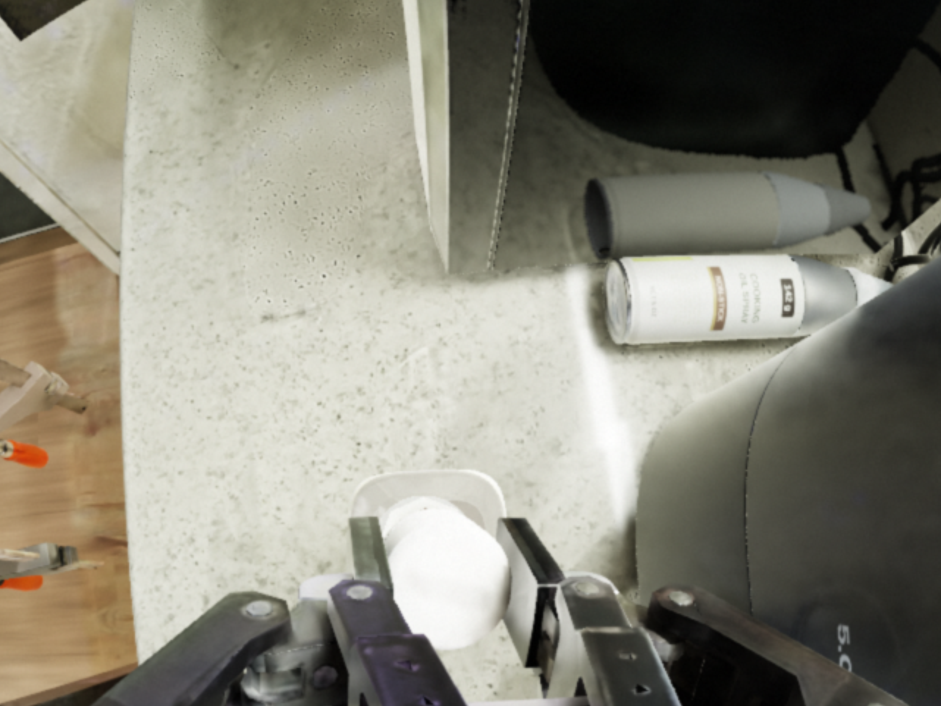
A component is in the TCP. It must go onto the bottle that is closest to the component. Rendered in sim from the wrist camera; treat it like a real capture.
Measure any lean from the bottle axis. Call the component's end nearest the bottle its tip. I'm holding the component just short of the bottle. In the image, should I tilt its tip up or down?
Down

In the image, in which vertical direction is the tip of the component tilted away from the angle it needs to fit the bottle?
Up

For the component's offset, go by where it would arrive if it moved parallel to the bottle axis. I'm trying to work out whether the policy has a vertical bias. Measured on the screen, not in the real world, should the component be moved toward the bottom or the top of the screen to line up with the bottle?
Top

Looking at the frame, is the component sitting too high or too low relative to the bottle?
Too low

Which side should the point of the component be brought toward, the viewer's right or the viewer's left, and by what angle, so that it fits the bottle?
The viewer's right, 8.2°

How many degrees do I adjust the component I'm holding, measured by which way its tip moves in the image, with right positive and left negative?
8.2°

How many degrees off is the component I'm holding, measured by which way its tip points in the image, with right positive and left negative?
-8.2°

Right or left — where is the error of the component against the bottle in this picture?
Right

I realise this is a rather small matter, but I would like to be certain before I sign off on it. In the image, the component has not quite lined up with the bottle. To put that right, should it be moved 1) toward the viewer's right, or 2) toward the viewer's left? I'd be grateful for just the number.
2

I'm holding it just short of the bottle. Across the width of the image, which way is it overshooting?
To the right.
